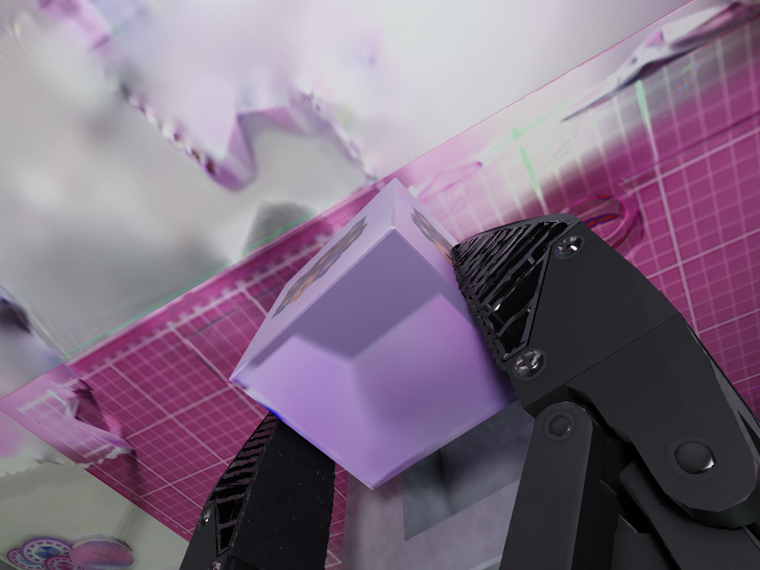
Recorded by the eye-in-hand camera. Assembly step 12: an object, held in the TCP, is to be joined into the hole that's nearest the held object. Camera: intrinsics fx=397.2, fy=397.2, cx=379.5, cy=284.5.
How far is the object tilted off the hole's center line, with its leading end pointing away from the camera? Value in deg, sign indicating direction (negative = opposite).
-4
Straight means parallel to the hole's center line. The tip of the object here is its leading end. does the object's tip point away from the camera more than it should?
no
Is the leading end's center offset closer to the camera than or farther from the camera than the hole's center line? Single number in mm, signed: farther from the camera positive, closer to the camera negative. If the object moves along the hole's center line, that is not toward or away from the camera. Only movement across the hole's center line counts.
4.7
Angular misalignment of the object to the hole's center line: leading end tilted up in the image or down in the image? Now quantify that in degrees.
2 degrees down
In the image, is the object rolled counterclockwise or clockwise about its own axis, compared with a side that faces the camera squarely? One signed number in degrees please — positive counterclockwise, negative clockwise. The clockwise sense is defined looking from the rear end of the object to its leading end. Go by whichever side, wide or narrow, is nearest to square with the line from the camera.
-24
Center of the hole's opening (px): (470, 406)
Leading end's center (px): (442, 375)
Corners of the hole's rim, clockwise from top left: (397, 390), (521, 300), (602, 434), (404, 541)
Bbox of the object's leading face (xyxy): [374, 282, 549, 493]
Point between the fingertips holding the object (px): (385, 308)
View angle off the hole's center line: 50 degrees
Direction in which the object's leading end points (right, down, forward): [0.70, 0.66, 0.28]
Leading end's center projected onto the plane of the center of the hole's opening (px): (467, 395)
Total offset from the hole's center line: 5.3 mm
